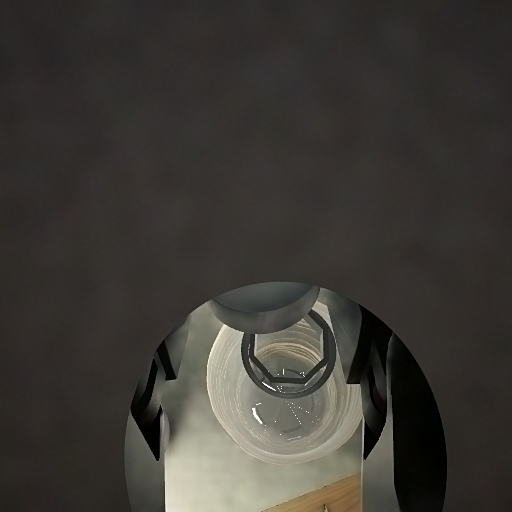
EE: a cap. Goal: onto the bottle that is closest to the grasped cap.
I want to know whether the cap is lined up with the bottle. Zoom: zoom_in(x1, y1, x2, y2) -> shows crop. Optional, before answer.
zoom_in(110, 180, 410, 480)
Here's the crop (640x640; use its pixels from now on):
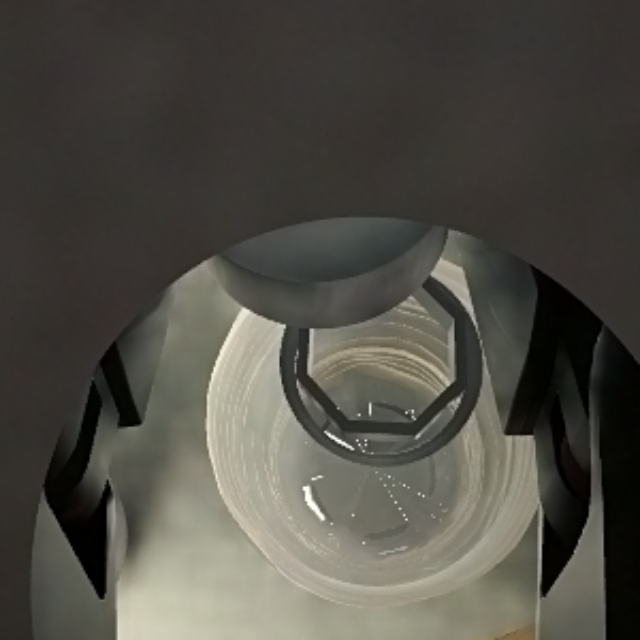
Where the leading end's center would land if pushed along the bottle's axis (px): [328, 263]
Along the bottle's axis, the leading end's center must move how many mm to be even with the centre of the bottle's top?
Hard to tell when looking along the axis: about 18 to 29 mm. A side view would help.
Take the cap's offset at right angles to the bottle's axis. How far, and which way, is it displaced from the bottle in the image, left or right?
6.4 mm left
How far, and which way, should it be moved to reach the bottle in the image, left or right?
6.4 mm right
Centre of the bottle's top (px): [381, 346]
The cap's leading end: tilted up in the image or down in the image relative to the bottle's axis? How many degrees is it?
8 degrees down
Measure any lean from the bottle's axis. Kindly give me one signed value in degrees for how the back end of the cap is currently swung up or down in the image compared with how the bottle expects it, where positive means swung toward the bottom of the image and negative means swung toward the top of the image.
-8°
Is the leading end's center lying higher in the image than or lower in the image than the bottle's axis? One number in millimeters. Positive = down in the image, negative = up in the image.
-10.9
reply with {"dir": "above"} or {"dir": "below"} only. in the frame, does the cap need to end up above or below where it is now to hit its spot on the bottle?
{"dir": "below"}
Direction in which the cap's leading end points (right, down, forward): [0.07, 0.55, 0.84]
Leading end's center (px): [321, 209]
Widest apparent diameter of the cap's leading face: 254 px
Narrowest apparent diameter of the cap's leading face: 220 px
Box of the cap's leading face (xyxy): [196, 108, 449, 329]
